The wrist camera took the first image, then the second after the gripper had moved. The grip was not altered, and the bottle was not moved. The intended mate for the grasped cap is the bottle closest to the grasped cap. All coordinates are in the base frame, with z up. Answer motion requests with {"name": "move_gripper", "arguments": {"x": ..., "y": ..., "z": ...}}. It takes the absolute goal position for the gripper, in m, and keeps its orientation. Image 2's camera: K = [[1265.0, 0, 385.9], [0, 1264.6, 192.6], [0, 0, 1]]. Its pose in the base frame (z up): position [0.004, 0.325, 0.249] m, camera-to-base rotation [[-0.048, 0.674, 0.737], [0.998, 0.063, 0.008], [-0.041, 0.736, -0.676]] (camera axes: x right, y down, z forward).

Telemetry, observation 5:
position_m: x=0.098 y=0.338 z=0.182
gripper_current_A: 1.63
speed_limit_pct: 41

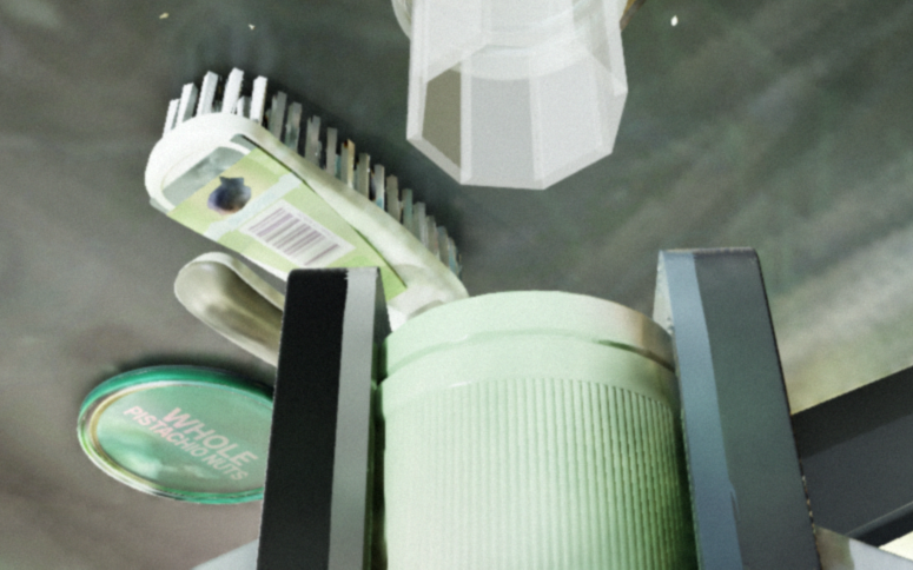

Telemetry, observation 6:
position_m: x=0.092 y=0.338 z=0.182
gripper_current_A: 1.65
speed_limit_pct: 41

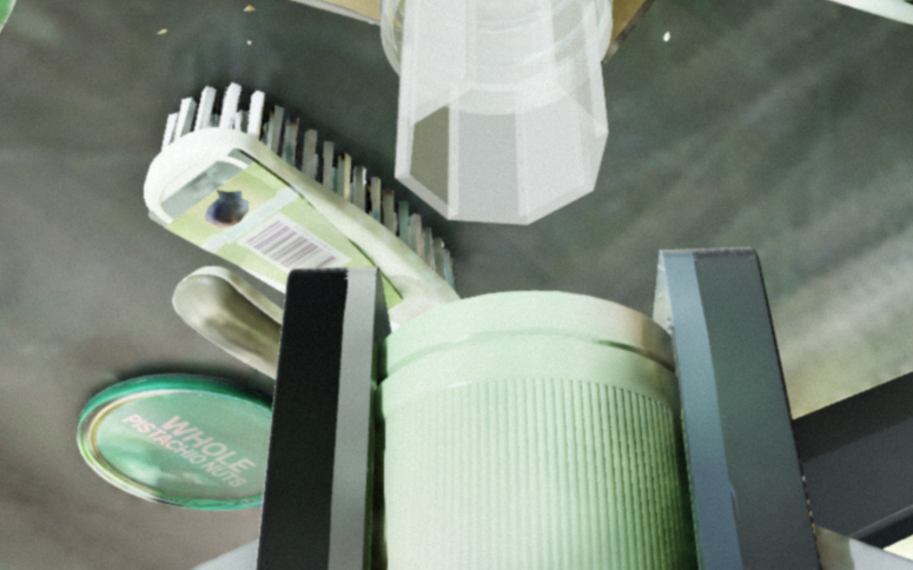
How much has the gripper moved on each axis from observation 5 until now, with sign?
x=-0.006 y=0.000 z=0.000
